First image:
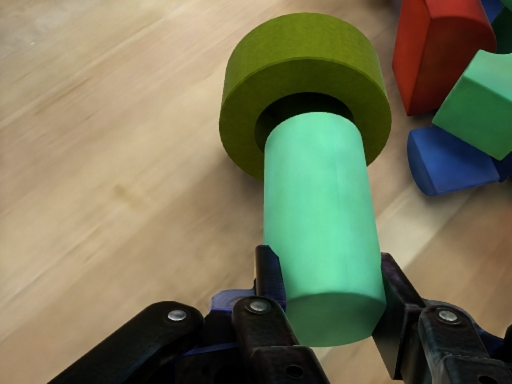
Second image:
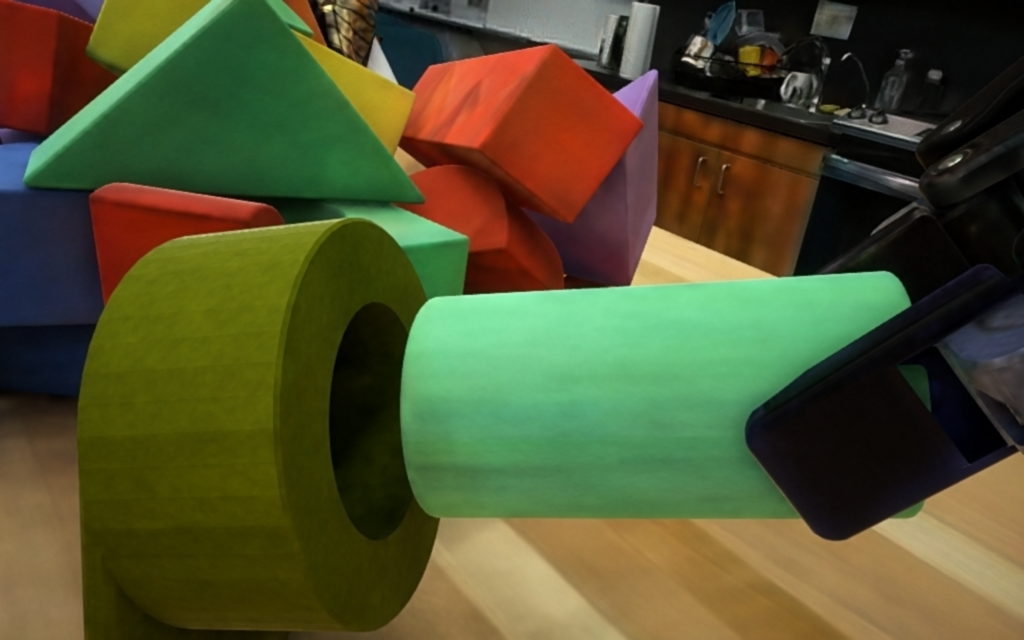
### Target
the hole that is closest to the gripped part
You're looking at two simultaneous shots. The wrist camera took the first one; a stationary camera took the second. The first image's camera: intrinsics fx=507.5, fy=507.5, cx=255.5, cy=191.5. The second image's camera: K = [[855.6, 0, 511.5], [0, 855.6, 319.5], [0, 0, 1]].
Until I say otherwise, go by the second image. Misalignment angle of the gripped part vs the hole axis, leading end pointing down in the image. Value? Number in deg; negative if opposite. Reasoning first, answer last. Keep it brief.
Leading end at x=435, y=405
50 mm back along its center line: x=738, y=396
If it were straight, that would be at x=738, y=389
The difference has a component of 6.5 px down in the image
At about 6.43 px/mm, that's 6.5 / 6.43 = 1.0 mm
Its tail end leans asin(1.0 / 50) = 1° that way, so its leading end points up in the image
Answer: -1
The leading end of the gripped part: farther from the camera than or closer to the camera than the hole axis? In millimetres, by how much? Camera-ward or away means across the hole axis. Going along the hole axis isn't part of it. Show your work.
The second image: leading end at x=435, y=405, hole at x=382, y=418
The first image: leading end at x=312, y=146, hole at x=304, y=131
Let g be the gap along the axis, d the offset away from the second image's camera, and s the offset downward in the second image
s ≈ -1.7 mm
In the second image it looks 9.0 mm out along the axis: 0.92 g + 0.4 d = 9.0
In the first image it looks 3.0 mm across the axis (right is positive): 0.83 d - 0.56 s = 3.0
Solving: g = 8.7 mm, d = 2.5 mm
Answer: Farther, 2.5 mm
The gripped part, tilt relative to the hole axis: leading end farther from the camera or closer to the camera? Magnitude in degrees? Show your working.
If it were straight, the gripped part would be seen about 70° from end-on
It's seen about 72° from end-on
Its tail end leans 72 - 70 = 2° farther from the camera, so its leading end points closer to the camera
Answer: Closer, 2 degrees
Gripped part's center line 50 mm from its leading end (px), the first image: x=321, y=254
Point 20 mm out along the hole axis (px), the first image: x=305, y=167
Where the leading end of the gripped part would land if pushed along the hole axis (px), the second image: x=387, y=407
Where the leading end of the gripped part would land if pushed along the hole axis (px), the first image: x=311, y=131
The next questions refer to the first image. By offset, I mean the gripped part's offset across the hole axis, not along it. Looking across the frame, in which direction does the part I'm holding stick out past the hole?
To the right.
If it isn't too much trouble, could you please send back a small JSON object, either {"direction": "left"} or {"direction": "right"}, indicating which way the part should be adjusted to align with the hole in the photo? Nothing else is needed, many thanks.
{"direction": "left"}
